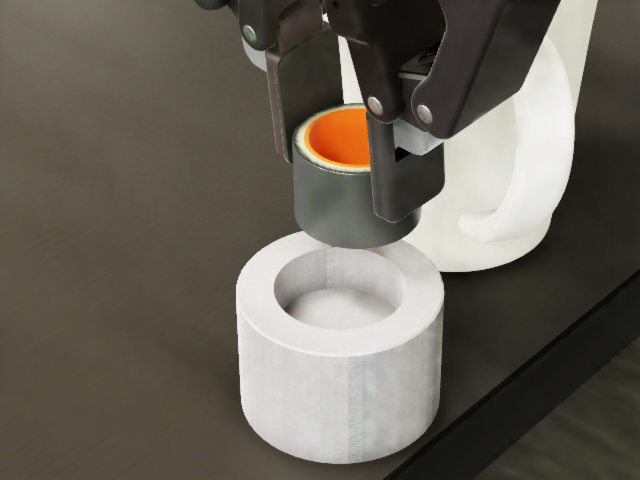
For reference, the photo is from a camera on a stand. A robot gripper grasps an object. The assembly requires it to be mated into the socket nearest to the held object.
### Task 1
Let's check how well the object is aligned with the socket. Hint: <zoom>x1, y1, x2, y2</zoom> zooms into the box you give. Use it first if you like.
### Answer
<zoom>230, 120, 520, 410</zoom>
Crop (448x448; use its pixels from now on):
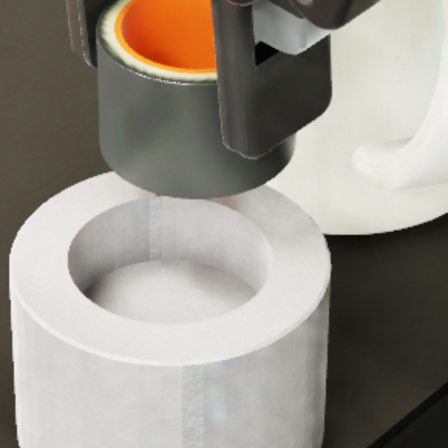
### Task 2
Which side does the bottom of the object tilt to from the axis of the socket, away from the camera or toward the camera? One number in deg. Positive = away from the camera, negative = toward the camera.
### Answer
0
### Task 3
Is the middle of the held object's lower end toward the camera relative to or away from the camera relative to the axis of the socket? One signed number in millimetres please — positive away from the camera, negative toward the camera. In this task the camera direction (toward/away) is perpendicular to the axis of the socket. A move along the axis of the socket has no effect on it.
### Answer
19
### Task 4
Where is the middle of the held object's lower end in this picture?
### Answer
(197, 141)
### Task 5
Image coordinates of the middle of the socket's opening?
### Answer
(169, 258)
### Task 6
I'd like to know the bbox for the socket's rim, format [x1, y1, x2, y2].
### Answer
[67, 196, 272, 324]
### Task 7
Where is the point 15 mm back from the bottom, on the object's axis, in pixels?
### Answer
(197, 73)
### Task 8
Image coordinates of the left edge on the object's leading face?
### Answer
(99, 142)
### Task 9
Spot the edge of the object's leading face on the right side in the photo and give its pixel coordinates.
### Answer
(296, 141)
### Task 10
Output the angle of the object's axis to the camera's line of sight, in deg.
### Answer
54
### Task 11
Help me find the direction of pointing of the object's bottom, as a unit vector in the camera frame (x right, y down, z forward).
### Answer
[0.02, 0.80, 0.60]
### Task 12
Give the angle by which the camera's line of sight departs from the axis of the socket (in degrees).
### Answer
52
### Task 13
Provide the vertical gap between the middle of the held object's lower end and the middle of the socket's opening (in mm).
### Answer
12
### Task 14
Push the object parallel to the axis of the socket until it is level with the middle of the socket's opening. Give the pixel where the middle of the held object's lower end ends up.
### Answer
(197, 195)
